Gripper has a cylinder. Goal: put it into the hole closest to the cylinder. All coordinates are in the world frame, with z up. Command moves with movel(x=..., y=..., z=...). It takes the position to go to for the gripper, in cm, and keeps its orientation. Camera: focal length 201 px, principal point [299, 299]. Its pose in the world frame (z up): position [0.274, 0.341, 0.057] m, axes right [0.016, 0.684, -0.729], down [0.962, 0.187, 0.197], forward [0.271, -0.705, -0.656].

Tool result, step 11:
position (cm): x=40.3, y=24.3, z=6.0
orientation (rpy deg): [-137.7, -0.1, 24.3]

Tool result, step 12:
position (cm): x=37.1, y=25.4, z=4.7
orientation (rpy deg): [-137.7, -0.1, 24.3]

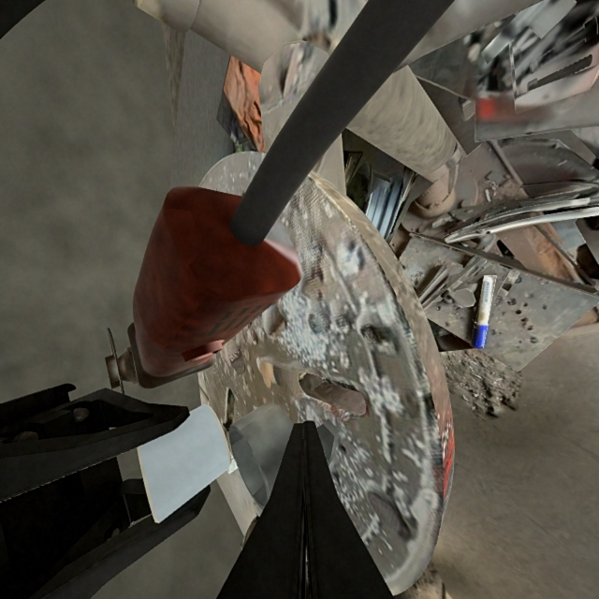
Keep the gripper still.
movel(x=37.1, y=25.4, z=4.7)

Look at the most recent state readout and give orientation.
[-137.7, -0.1, 24.3]
